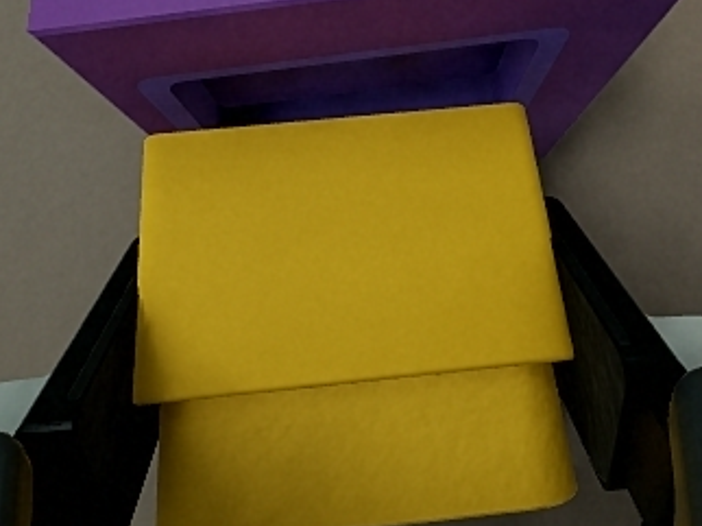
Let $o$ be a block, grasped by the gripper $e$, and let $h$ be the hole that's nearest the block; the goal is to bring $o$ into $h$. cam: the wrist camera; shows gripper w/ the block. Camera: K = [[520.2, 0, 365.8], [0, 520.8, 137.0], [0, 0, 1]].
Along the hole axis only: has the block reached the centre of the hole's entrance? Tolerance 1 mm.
no
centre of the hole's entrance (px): [359, 101]
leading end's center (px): [340, 149]
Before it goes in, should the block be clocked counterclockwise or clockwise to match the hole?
counterclockwise
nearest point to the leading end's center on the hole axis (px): [364, 147]
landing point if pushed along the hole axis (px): [335, 103]
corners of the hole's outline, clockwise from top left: [163, 83], [543, 36], [504, 114], [221, 149]
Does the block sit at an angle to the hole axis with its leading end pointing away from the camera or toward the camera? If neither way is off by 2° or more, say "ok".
ok
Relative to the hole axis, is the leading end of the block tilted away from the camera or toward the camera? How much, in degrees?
0°
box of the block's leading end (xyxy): [138, 99, 528, 187]
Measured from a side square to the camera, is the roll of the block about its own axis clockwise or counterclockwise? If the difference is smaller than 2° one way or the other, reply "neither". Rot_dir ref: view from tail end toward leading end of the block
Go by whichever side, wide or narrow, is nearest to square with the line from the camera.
neither
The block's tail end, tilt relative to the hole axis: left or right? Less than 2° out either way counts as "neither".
neither
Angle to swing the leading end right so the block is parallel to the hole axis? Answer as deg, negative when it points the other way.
-1
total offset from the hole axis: 4.6 mm
